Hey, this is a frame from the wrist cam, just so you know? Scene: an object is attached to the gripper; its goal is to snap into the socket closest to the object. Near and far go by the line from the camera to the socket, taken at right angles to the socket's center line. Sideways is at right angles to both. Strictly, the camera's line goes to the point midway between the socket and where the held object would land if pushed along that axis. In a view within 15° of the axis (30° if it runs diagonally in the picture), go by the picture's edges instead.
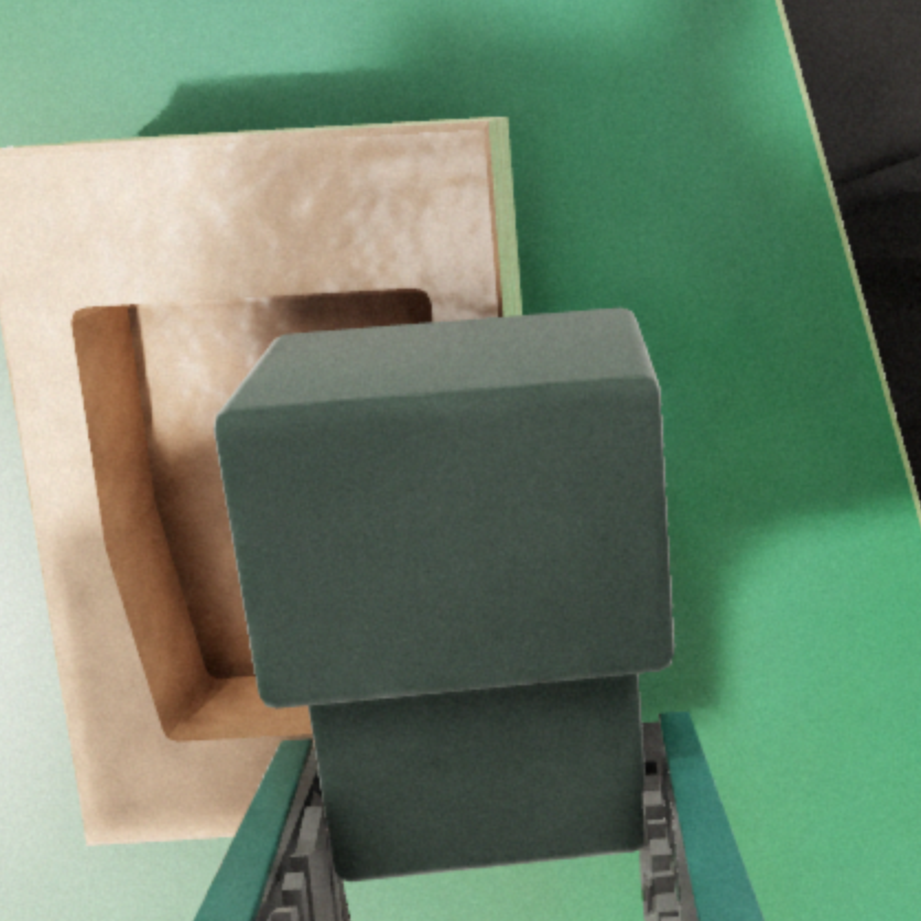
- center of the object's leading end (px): (478,539)
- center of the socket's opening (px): (276,524)
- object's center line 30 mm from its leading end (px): (466,663)
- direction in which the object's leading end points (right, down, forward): [-0.07, -0.26, 0.96]
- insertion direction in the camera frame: [-0.02, -0.19, 0.98]
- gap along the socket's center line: 5.3 mm
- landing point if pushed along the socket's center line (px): (482,524)
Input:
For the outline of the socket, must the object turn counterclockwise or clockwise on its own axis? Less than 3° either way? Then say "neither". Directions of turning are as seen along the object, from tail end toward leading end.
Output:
neither
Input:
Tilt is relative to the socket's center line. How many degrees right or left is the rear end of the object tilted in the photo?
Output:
5° right.
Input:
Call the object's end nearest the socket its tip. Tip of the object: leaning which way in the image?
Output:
Left
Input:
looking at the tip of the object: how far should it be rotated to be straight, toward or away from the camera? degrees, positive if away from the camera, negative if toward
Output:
+2°
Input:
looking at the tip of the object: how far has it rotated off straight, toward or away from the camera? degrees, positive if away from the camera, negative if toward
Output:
-2°
